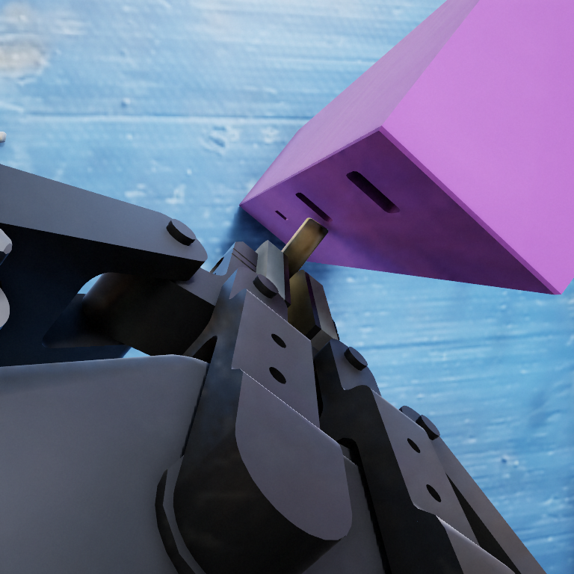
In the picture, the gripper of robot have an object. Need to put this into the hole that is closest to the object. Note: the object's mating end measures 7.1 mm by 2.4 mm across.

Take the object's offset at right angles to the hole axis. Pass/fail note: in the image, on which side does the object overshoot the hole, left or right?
Right
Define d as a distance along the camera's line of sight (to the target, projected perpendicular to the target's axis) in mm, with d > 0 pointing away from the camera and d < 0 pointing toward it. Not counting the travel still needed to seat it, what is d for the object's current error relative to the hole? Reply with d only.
8.3
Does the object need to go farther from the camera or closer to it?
Closer to the camera, by 8.3 mm.
